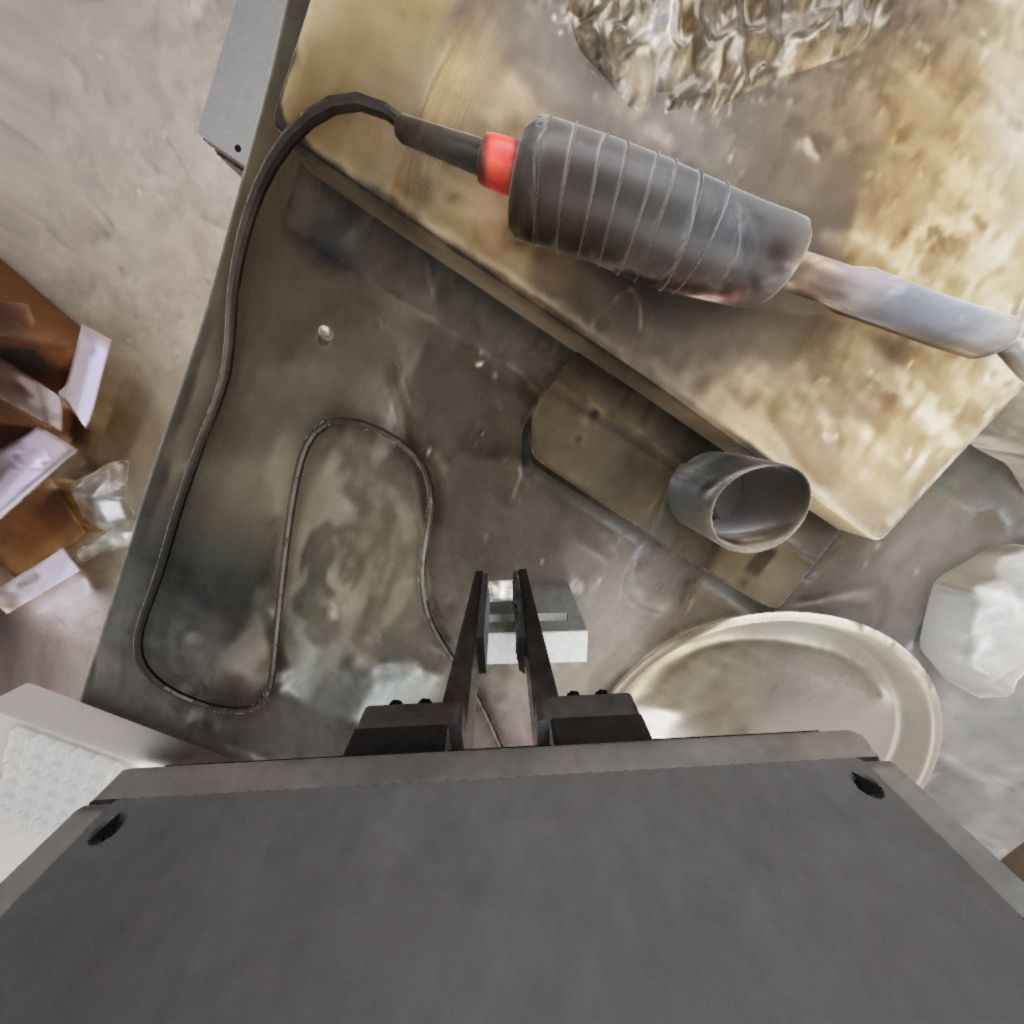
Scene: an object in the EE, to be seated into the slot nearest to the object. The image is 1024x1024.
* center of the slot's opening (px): [499, 618]
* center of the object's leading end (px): [502, 598]
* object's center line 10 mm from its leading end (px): [501, 586]
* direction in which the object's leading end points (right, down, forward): [0.02, 0.81, 0.59]
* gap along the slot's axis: 14.0 mm
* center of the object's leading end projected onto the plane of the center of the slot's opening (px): [502, 621]
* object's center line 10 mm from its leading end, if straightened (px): [501, 582]

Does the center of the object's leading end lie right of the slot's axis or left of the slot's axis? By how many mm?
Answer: 1.8 mm right

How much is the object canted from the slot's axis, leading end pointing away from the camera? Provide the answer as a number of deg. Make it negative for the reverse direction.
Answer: 22

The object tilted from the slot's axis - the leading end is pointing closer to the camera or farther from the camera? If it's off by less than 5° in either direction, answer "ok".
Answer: farther

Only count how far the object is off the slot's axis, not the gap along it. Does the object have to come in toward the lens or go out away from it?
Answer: out

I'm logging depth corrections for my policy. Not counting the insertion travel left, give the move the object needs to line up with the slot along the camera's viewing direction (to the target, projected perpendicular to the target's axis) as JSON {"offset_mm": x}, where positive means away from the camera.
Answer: {"offset_mm": 3.4}
